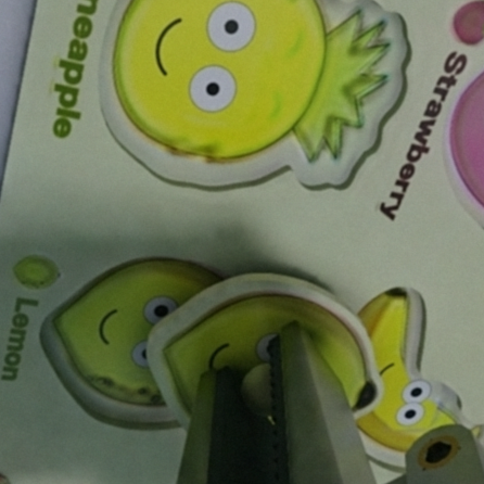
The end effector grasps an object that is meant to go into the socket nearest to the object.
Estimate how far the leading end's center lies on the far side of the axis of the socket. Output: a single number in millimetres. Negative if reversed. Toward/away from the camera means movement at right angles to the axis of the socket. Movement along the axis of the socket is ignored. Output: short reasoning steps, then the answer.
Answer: Leading end at [266, 366], socket at [164, 349]
Gap along the axis ≈ 9.4 mm
Pushed straight in, it lands at [258, 343]
Its miss has a component of 18.0 px farther from the camera
Scale that way ≈ 3.32 px/mm
Offset = 18.0 / 3.32 = 5.4 mm
Final answer: 5.4

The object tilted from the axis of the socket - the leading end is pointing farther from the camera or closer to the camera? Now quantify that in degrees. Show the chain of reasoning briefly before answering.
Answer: If it were straight, the object would be seen about 39° from end-on
It's seen about 35° from end-on
Its rear end leans 39 - 35 = 4° closer to the camera, so its leading end points farther from the camera
Final answer: 4° farther

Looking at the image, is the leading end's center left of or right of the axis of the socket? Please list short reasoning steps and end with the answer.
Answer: Leading end at [266, 366], socket at [164, 349]
Gap along the axis ≈ 9.4 mm
Pushed straight in, it lands at [258, 343]
Its miss has a component of 92.6 px right
Scale that way ≈ 4.12 px/mm
Offset = 92.6 / 4.12 = 22.5 mm
Final answer: right

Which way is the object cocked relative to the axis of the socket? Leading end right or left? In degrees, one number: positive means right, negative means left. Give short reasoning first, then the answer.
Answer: Leading end at [266, 366]
10 mm back along its center line: [269, 391]
If it were straight, that would be at [275, 392]
The difference has a component of 5.5 px left
At about 4.44 px/mm, that's 5.5 / 4.44 = 1.2 mm
Its rear end leans asin(1.2 / 10) = 7° that way, so its leading end points right
Final answer: 7

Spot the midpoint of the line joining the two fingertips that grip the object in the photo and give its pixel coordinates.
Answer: [272, 388]

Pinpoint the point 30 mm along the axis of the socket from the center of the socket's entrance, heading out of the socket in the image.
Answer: [179, 433]

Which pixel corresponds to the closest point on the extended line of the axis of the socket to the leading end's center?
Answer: [168, 373]
